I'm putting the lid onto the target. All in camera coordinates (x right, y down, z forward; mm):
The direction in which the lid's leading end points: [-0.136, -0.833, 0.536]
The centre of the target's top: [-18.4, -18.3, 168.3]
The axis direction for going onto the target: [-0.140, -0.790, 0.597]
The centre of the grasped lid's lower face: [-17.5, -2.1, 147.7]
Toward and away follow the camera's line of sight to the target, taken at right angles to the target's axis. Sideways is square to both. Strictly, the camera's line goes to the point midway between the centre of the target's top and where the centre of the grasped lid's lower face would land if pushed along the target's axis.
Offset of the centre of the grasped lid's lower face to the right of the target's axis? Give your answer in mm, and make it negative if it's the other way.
-2.9
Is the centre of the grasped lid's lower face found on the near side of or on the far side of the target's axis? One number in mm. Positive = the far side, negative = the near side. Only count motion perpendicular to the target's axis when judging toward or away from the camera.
-6.6
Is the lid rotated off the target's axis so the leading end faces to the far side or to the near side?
near side
